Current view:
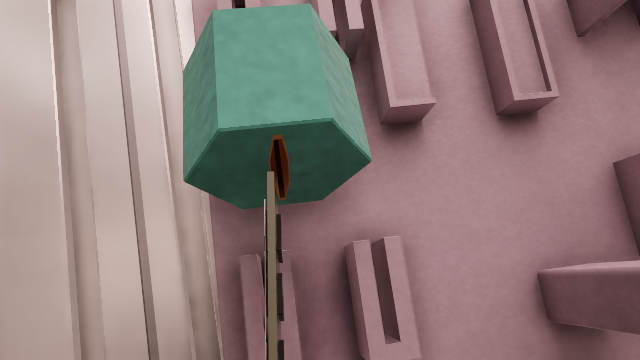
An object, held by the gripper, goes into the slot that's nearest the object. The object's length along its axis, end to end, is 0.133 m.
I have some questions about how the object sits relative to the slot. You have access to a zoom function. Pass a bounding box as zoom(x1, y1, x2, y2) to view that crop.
zoom(120, 40, 440, 360)
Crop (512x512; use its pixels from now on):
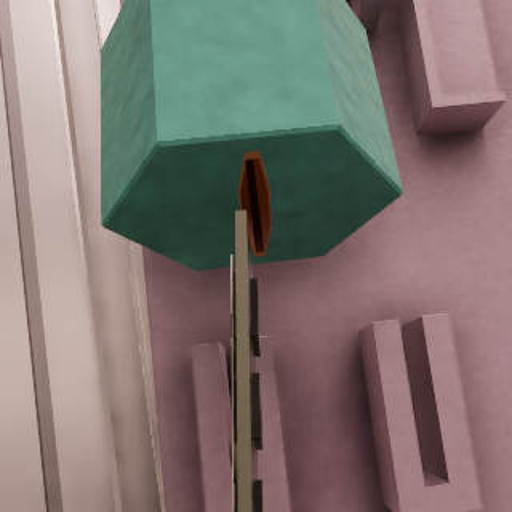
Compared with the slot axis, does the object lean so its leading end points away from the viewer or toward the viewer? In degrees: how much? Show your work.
If it were straight, the object would be seen about 65° from end-on
It's seen about 67° from end-on
Its back end leans 67 - 65 = 2° away from the viewer, so its leading end points toward the viewer
=> Toward, 2°
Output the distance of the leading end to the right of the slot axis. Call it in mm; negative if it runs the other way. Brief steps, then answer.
Leading end at (246, 254), slot at (256, 211)
Gap along the axis ≈ 8.5 mm
Pushed straight in, it lands at (241, 207)
Its miss has a component of 14.5 px to the left
Scale that way ≈ 6.07 px/mm
Offset = 14.5 / 6.07 = 2.4 mm
=> -2.4
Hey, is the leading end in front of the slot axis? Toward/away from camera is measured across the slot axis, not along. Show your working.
Leading end at (246, 254), slot at (256, 211)
Gap along the axis ≈ 8.5 mm
Pushed straight in, it lands at (241, 207)
Its miss has a component of 5.4 px toward the viewer
Scale that way ≈ 2.89 px/mm
Offset = 5.4 / 2.89 = 1.9 mm
=> Yes
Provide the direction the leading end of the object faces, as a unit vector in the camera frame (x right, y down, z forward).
[-0.06, -0.91, 0.42]
